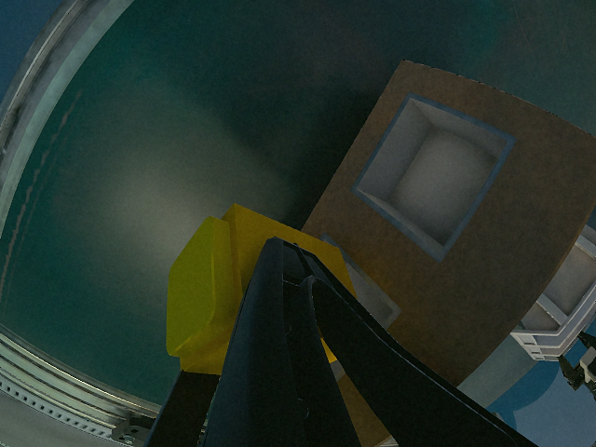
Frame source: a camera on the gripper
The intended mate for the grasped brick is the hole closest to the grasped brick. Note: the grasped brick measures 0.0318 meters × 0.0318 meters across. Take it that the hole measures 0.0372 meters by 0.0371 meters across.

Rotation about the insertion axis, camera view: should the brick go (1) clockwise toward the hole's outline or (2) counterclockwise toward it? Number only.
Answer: 2
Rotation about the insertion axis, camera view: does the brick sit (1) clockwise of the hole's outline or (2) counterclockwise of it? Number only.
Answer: 1
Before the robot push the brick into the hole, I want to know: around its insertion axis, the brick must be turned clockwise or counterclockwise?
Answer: Counterclockwise
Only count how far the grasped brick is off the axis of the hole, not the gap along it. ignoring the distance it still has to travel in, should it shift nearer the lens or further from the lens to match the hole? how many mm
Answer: further from the lens, 5.1 mm
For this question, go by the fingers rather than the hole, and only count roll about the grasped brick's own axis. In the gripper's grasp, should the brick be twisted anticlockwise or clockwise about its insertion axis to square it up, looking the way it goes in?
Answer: Anticlockwise
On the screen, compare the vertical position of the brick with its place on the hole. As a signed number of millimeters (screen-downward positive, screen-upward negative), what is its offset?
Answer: +1.1 mm
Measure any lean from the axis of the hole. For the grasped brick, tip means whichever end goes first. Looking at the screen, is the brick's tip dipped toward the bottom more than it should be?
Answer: Yes
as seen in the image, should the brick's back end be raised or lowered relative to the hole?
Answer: it should be lowered.
